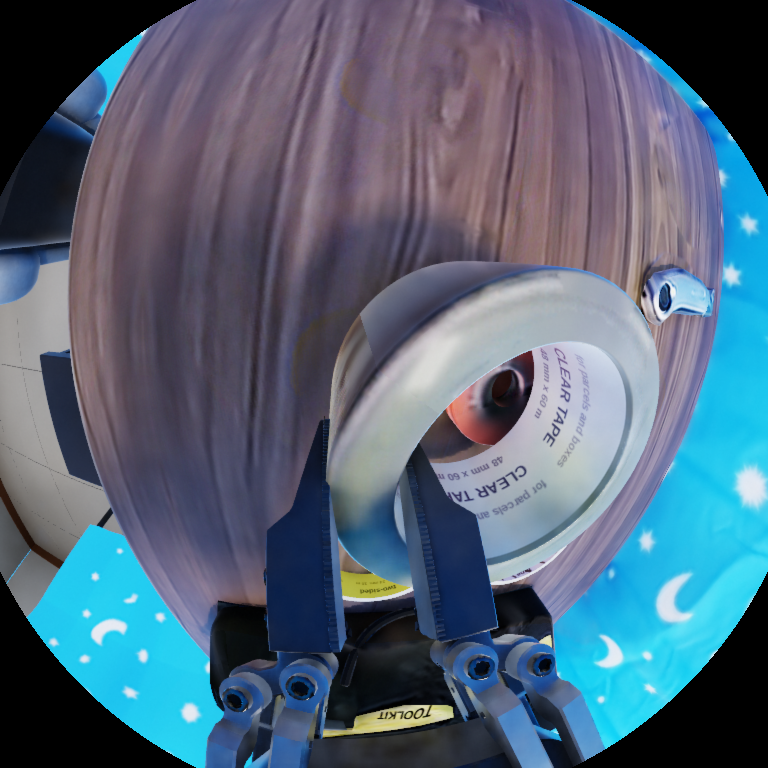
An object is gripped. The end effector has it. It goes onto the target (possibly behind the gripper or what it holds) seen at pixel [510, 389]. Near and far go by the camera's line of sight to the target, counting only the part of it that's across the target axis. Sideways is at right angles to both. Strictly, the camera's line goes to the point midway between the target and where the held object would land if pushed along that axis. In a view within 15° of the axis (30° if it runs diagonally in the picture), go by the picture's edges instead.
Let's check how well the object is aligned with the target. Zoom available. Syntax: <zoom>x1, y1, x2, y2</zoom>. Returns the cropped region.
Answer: <zoom>190, 190, 590, 590</zoom>
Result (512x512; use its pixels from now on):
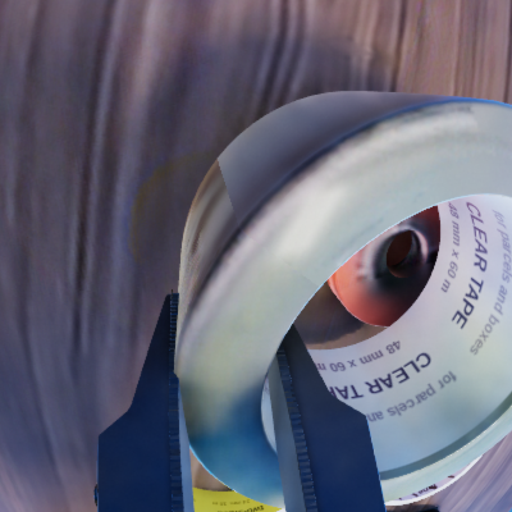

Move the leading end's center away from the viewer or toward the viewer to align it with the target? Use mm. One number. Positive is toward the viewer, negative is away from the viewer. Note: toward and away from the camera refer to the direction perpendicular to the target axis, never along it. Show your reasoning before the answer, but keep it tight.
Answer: Leading end at (346, 258), target at (409, 255)
Gap along the axis ≈ 8.8 mm
Pushed straight on, it lands at (337, 250)
Its miss has a component of 61.2 px toward the viewer
Scale that way ≈ 2.1 px/mm
Offset = 61.2 / 2.1 = 29.1 mm
Answer: -29.1

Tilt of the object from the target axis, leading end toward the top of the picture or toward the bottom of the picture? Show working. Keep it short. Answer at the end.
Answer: Leading end at (346, 258)
50 mm back along its center line: (414, 339)
If it were straight, that would be at (418, 328)
The difference has a component of 11.6 px toward the bottom of the picture
At about 4.01 px/mm, that's 11.6 / 4.01 = 2.9 mm
Its rear end leans asin(2.9 / 50) = 3° that way, so its leading end points toward the top of the picture
Answer: up

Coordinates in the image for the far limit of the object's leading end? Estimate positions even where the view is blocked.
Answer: (433, 321)

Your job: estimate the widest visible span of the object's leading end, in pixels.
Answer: 310 px

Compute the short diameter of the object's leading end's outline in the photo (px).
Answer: 269 px

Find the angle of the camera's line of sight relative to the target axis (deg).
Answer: 38 degrees

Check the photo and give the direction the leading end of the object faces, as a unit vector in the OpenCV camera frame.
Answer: [-0.13, -0.39, 0.91]
